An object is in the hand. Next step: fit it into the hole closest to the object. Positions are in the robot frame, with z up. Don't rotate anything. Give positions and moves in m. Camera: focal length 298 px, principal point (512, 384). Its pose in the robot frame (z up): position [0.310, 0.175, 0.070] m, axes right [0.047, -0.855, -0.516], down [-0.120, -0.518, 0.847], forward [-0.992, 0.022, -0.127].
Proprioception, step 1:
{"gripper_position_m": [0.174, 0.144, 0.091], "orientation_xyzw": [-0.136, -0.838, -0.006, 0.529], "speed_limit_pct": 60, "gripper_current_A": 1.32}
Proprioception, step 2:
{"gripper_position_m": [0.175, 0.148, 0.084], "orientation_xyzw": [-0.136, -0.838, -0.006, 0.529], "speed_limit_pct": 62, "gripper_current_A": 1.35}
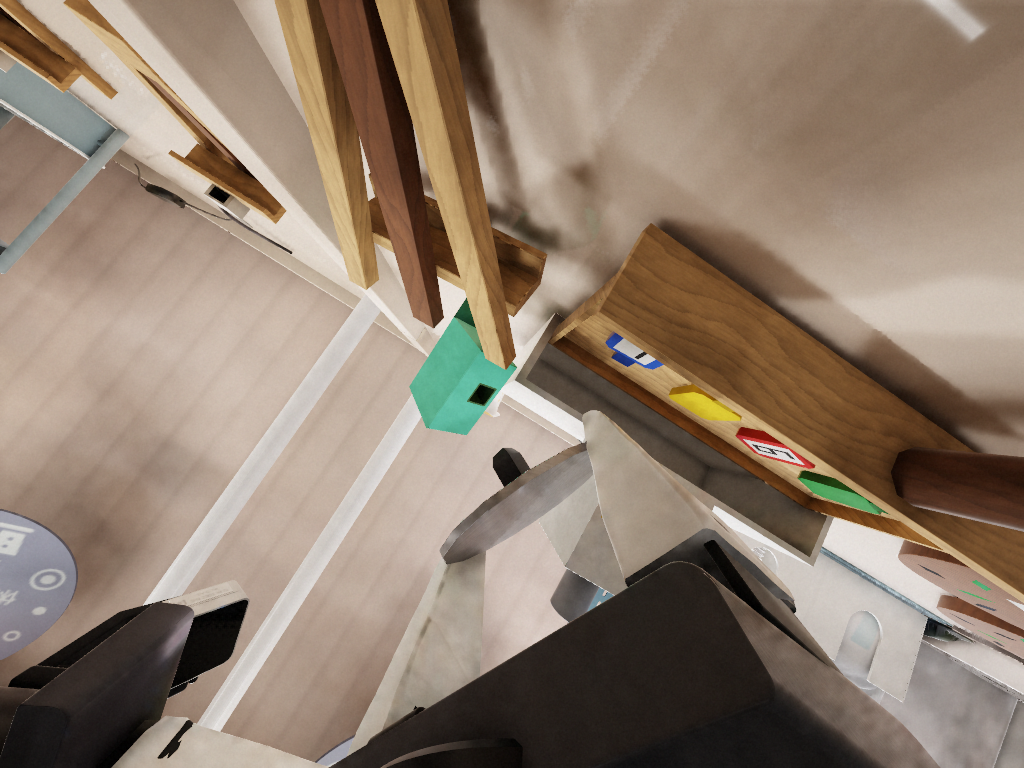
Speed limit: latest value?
62%

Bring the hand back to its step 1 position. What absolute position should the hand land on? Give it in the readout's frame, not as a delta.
[0.174, 0.144, 0.091]
